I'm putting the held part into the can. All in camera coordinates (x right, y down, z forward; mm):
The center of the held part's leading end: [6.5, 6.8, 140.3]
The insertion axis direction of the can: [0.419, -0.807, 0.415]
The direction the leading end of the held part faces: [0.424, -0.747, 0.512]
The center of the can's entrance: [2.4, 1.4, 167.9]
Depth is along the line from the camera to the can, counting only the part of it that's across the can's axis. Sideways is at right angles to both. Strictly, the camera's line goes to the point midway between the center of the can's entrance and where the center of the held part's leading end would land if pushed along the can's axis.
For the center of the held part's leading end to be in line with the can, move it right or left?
left
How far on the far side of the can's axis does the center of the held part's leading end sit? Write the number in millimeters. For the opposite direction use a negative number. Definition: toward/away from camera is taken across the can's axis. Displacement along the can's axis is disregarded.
-24
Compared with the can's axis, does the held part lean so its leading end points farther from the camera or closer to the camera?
farther
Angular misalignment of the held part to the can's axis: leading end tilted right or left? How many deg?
right, 2°
